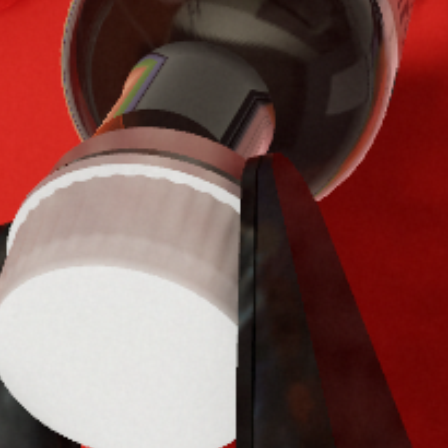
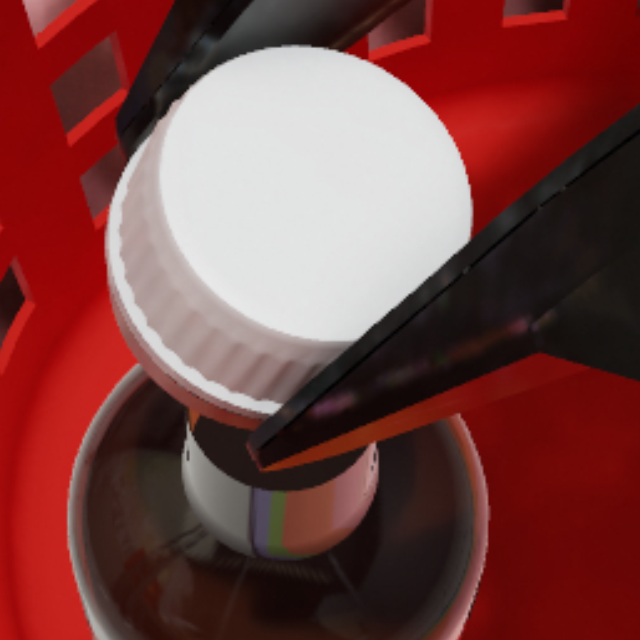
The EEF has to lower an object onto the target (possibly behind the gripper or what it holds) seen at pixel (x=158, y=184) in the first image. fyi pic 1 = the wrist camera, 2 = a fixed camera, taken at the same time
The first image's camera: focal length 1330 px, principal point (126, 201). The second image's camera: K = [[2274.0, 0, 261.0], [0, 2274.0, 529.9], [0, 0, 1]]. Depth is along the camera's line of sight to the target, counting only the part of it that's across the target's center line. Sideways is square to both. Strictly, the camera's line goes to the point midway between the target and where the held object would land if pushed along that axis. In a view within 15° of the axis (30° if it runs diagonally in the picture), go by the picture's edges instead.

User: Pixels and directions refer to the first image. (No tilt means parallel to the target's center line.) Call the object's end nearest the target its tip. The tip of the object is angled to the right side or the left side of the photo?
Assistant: It is angled to the left side.

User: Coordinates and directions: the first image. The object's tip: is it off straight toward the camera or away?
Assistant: Toward, by 12°.

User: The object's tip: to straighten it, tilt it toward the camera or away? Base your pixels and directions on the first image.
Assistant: Away, by 12°.

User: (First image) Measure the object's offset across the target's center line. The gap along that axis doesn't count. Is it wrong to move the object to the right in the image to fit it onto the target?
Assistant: Yes

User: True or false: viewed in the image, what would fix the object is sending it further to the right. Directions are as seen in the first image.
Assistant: False

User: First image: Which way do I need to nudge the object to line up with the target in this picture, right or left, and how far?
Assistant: Left, 2.5 mm

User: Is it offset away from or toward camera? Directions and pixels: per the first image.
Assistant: Toward
